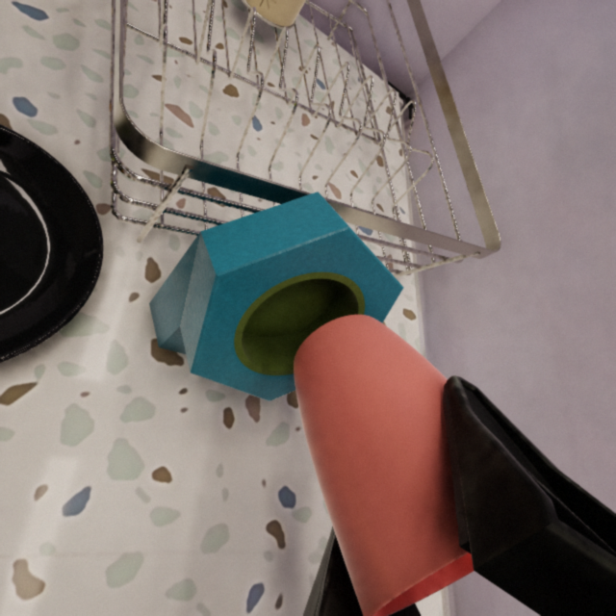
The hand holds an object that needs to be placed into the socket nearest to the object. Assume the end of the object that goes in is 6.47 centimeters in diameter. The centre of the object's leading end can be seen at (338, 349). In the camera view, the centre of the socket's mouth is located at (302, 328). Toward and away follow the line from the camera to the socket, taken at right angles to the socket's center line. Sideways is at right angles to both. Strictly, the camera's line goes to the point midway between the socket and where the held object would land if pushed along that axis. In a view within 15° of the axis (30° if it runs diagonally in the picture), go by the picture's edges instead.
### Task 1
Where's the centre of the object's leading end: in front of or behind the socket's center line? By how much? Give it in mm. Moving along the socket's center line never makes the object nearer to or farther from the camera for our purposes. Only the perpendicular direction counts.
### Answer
Behind, 14.7 mm
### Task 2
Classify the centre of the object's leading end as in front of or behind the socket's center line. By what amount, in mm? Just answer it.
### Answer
Behind, 14.7 mm
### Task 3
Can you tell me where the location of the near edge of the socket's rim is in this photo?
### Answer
(279, 290)
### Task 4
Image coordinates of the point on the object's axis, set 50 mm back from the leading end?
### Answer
(385, 429)
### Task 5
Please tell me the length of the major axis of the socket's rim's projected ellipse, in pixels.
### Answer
125 px
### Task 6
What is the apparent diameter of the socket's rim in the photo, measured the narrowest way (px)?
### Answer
80 px
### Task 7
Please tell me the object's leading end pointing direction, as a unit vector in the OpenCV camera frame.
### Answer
[-0.37, -0.65, 0.67]
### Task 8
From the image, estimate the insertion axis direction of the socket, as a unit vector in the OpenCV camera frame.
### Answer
[-0.37, -0.64, 0.67]
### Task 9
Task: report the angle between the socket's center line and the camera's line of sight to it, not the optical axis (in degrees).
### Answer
50°
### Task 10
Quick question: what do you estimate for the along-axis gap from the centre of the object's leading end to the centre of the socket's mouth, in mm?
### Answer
12.3 mm
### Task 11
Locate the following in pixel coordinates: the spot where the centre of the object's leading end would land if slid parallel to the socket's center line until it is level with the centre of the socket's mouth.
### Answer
(328, 333)
